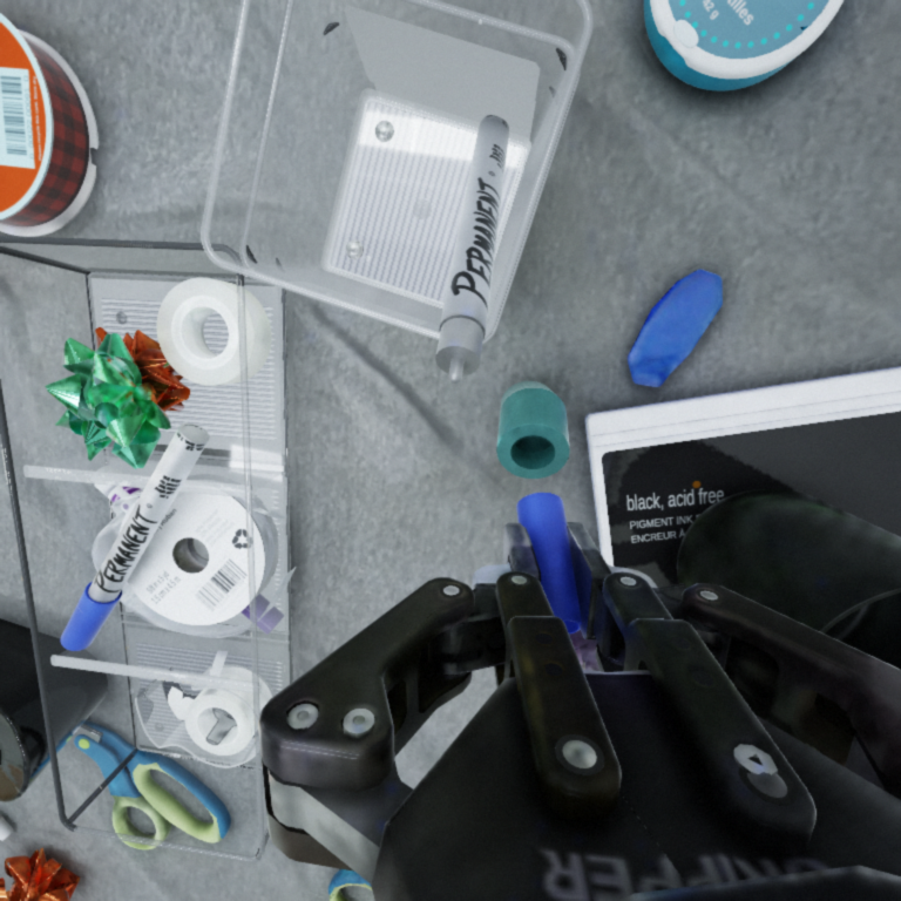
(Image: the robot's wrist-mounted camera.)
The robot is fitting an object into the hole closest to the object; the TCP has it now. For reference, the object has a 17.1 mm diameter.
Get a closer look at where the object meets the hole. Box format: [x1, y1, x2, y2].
[440, 430, 690, 680]
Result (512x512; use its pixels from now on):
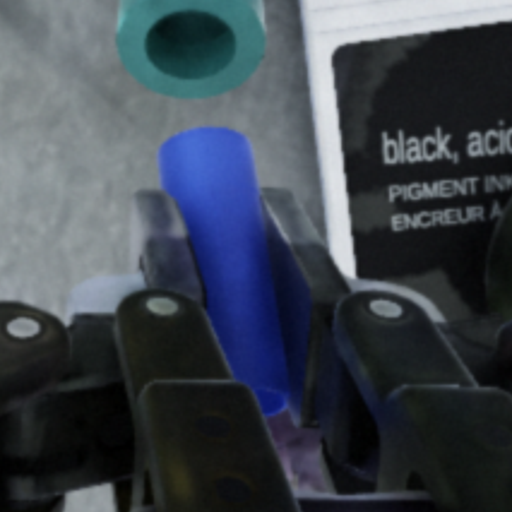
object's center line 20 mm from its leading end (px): [219, 253]
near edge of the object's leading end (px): [205, 125]
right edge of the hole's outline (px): [236, 45]
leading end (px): [204, 152]
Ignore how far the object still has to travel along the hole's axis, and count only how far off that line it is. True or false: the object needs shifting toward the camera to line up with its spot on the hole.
True
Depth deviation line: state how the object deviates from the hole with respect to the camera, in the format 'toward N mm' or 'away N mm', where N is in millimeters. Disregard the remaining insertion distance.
away 1 mm
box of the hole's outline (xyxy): [144, 10, 236, 79]
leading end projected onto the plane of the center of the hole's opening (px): [202, 51]
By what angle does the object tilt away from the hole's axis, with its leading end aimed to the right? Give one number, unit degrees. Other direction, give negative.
-7
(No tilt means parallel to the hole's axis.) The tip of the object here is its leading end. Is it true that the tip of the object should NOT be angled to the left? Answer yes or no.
yes
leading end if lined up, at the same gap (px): [189, 146]
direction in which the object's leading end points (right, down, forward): [-0.01, -0.77, 0.63]
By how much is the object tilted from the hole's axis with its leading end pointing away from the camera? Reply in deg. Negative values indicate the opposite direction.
-11
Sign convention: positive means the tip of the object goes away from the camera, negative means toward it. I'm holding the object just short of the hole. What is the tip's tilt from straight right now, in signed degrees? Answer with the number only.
-11
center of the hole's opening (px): [190, 45]
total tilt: 13°
